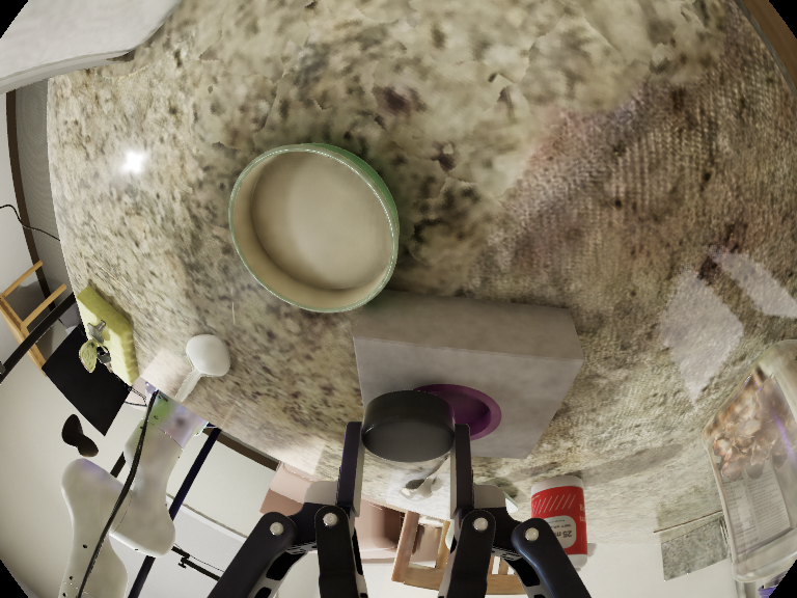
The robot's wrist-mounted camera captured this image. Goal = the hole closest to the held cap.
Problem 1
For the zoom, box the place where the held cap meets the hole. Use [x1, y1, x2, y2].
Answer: [230, 240, 540, 550]
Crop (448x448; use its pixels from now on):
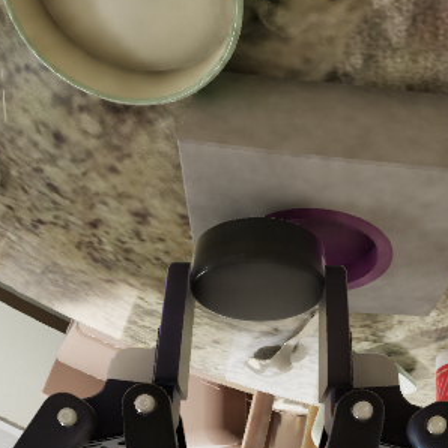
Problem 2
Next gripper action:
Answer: Tilt the held cap's tail end 8 degrees left, pivoting on its leading end. Shift the held cap 17.7 mm right and 8.4 mm to the far side. Then guide it straight in.
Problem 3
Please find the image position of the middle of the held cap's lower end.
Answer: [259, 255]
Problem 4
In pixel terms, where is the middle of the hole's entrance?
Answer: [315, 255]
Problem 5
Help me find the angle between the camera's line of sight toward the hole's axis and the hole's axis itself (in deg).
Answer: 57
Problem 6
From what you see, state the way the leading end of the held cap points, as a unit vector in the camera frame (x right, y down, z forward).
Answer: [0.04, -0.59, 0.81]
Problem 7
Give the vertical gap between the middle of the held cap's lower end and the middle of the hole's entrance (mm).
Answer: 8.1
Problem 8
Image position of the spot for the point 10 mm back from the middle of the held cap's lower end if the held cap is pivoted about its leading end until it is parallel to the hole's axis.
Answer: [253, 282]
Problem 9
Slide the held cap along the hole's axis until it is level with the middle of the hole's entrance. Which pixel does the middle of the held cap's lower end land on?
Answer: [263, 234]
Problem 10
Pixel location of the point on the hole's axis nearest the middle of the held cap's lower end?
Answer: [312, 276]
